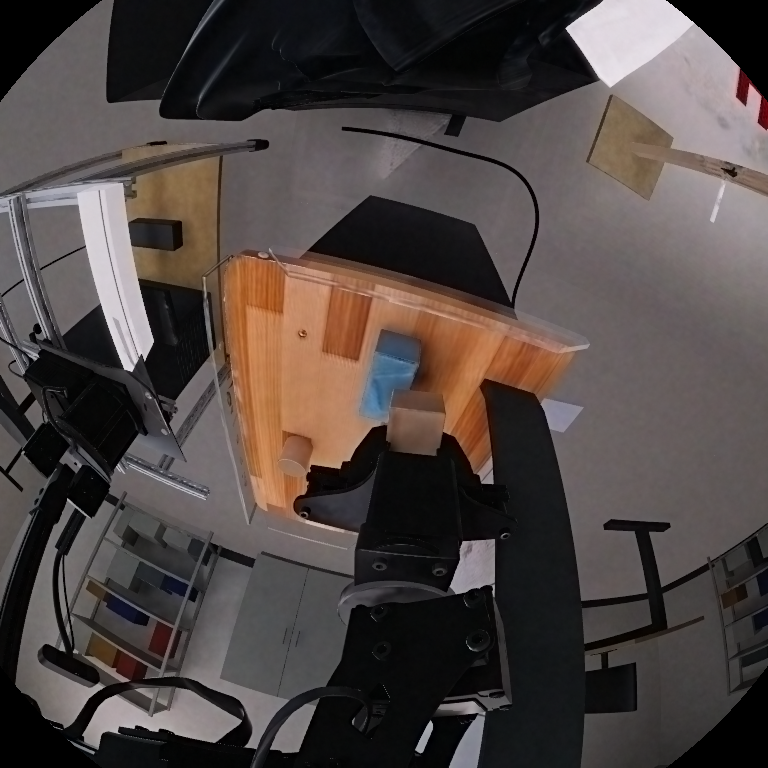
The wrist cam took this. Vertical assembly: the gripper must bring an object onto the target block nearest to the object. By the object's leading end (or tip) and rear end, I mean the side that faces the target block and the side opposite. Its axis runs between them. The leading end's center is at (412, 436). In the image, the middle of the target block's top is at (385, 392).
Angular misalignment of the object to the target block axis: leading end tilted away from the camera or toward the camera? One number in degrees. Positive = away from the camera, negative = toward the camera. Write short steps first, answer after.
If it were straight, the object would be seen about 50° from end-on
It's seen about 28° from end-on
Its rear end leans 50 - 28 = 22° toward the camera, so its leading end points away from the camera
Final answer: +22

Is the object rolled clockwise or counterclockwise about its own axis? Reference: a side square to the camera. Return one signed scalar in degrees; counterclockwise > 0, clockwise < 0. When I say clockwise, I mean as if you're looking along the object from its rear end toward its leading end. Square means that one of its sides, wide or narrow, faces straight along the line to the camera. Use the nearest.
-4

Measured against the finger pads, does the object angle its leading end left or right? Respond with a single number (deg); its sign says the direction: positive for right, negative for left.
0

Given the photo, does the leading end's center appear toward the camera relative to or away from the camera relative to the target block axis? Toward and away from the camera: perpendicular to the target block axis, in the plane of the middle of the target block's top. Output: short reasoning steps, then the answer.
Leading end at (412, 436), target block at (385, 392)
Gap along the axis ≈ 27.8 mm
Pushed straight on, it lands at (415, 404)
Its miss has a component of 8.0 px away from the camera
Scale that way ≈ 1.07 px/mm
Offset = 8.0 / 1.07 = 7.5 mm
Final answer: Away

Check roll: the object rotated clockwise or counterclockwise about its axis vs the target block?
Counterclockwise

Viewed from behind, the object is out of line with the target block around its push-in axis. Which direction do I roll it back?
Clockwise

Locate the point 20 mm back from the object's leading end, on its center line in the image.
(410, 452)

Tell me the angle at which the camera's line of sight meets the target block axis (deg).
43°

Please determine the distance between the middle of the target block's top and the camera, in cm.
21.9 cm

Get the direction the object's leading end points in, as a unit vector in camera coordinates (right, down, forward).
[0.11, -0.33, 0.94]

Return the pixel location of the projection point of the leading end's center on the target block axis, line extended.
(379, 423)

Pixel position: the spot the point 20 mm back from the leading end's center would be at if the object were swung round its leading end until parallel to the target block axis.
(409, 462)
